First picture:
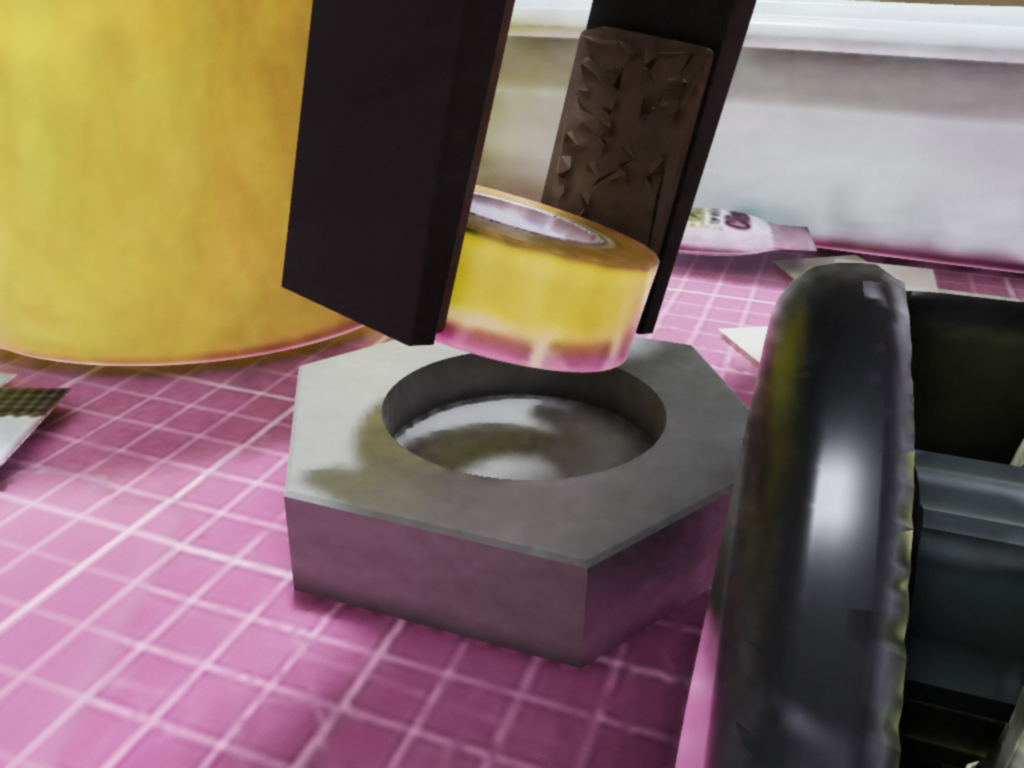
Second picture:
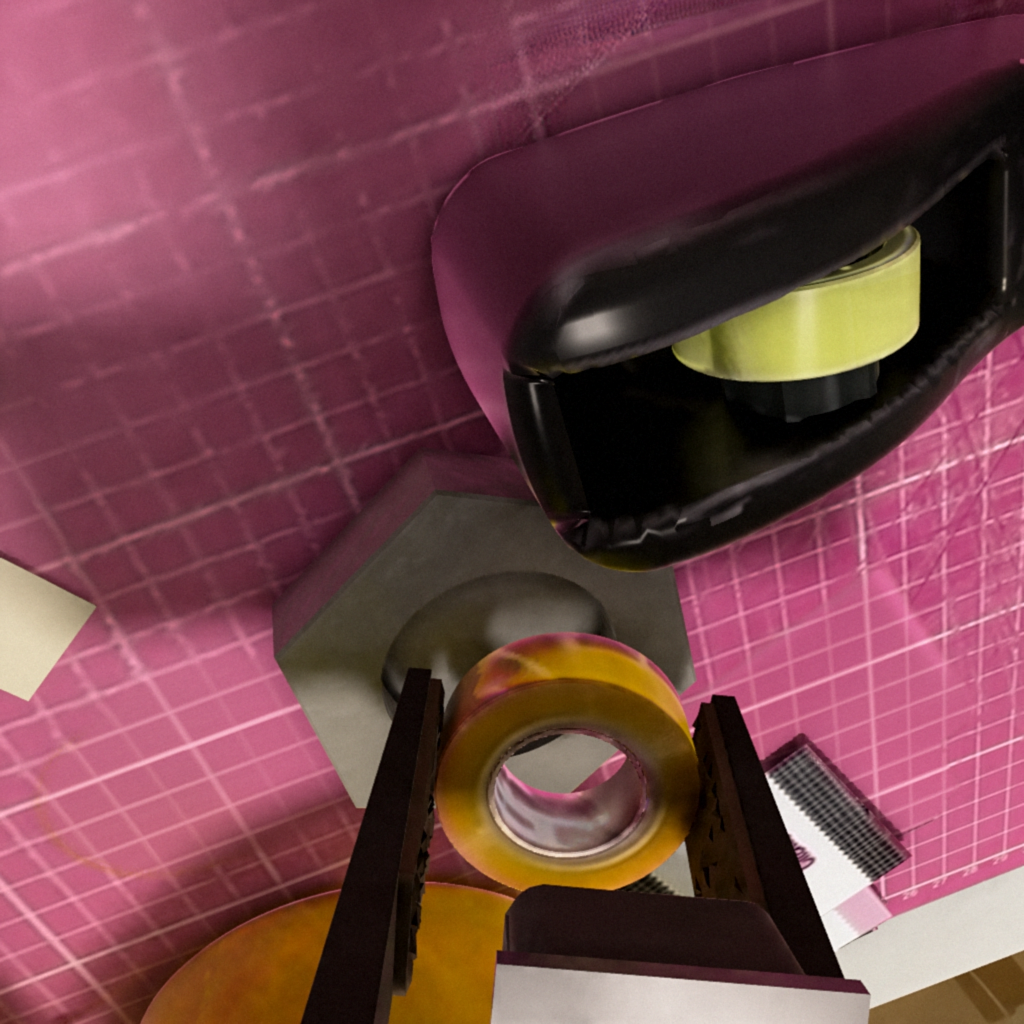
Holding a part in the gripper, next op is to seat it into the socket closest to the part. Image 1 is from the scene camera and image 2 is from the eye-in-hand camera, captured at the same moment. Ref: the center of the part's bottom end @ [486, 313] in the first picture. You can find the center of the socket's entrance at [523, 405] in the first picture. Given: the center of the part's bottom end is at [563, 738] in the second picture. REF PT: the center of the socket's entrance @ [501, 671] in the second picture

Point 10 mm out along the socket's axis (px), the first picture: [525, 350]
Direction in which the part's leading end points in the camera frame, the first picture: [-0.28, 0.91, 0.31]
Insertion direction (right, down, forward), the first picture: [-0.02, 0.90, 0.43]
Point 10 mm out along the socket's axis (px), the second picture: [513, 705]
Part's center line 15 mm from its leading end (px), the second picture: [567, 791]
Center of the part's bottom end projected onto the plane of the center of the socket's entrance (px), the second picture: [538, 674]
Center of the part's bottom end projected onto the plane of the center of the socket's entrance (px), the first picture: [486, 418]

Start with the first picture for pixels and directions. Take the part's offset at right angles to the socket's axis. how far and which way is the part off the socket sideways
6.2 mm left

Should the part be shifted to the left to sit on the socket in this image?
No

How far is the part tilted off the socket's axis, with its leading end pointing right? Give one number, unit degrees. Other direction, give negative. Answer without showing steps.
-15

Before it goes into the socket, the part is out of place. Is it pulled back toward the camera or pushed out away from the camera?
Pulled back

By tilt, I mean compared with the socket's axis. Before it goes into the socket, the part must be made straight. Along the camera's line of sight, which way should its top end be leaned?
Toward the camera

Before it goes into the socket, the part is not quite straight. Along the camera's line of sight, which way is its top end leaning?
Away from the camera
